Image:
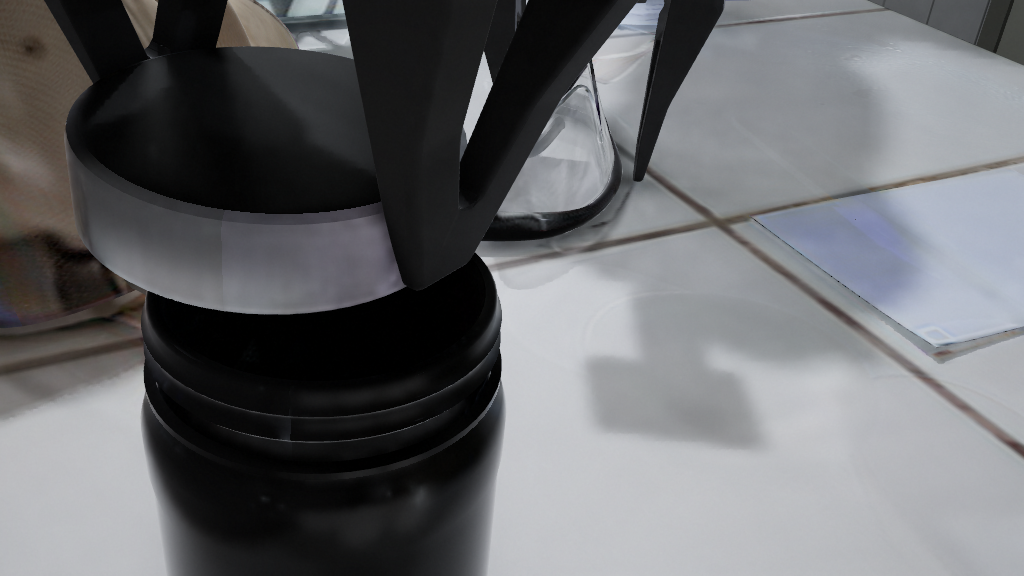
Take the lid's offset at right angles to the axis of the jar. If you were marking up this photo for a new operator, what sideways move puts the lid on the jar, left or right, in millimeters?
Right, 8.2 mm
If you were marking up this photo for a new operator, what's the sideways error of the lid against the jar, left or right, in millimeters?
Left, 8.2 mm
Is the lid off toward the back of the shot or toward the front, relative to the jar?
Toward the back
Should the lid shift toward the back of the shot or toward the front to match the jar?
Toward the front
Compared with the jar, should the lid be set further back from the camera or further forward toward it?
Further forward
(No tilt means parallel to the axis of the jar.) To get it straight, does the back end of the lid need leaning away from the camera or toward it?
Away from the camera
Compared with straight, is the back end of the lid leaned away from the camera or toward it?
Toward the camera
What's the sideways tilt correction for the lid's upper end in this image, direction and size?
Left, 3°
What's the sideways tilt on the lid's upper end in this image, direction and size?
Right, 3°
